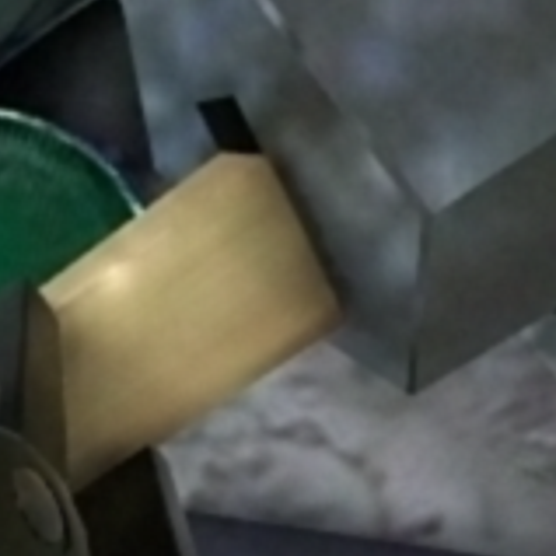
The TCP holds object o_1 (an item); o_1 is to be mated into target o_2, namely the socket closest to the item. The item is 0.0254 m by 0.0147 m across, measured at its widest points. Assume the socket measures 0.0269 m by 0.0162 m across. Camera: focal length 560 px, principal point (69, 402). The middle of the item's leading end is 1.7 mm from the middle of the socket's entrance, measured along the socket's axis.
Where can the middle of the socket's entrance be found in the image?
(256, 186)
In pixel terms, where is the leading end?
(285, 234)
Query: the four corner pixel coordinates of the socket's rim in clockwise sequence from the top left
(194, 103), (234, 95), (320, 274), (272, 253)
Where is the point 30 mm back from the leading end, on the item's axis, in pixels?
(105, 361)
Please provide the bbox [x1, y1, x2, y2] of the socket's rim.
[194, 95, 320, 274]
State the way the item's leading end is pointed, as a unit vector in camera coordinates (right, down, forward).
[0.81, -0.56, -0.17]
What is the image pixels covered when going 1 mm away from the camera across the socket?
2.2
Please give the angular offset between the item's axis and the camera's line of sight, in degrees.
74°
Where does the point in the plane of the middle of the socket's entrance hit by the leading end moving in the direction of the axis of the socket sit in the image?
(297, 226)
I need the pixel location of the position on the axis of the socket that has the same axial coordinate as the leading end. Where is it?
(245, 194)
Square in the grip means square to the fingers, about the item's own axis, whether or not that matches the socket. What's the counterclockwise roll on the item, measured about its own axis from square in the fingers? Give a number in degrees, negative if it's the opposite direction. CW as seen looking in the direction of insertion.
3
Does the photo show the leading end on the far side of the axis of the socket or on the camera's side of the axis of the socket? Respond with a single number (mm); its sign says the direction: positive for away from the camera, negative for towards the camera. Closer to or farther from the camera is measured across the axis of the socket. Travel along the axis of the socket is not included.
-5.6
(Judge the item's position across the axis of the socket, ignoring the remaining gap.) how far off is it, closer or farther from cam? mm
closer, 5.6 mm
